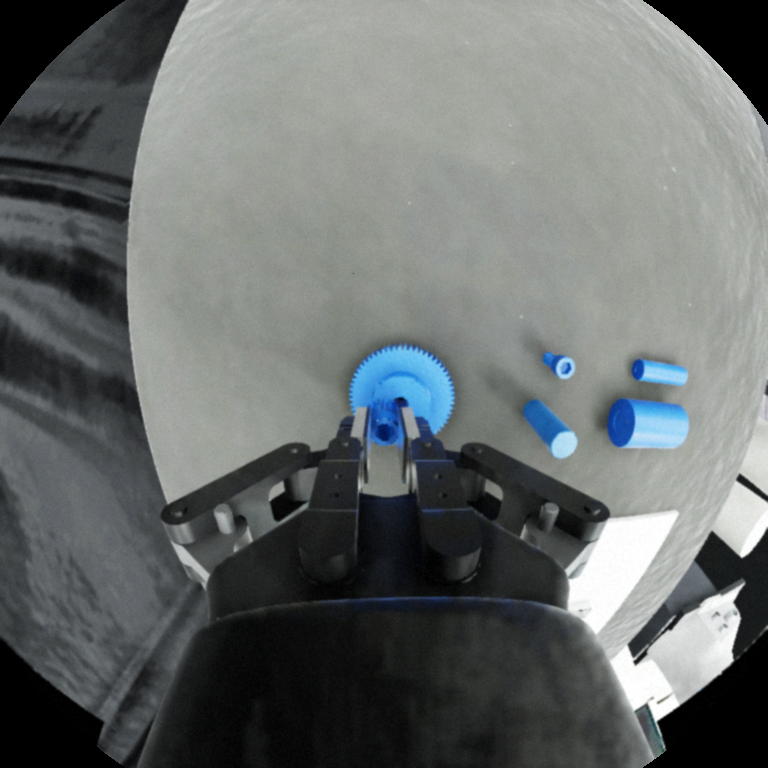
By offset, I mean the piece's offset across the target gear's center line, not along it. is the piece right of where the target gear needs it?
no

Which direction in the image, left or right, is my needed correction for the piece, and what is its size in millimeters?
Right, 7.7 mm

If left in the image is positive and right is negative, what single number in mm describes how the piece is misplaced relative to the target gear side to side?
+7.7 mm

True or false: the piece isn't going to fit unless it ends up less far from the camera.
True

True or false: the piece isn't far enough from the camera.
False

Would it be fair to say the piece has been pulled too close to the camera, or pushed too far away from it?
pushed

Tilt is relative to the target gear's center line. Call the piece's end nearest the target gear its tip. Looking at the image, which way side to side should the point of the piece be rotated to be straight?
Right

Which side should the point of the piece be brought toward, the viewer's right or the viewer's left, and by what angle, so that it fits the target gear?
The viewer's right, 7°
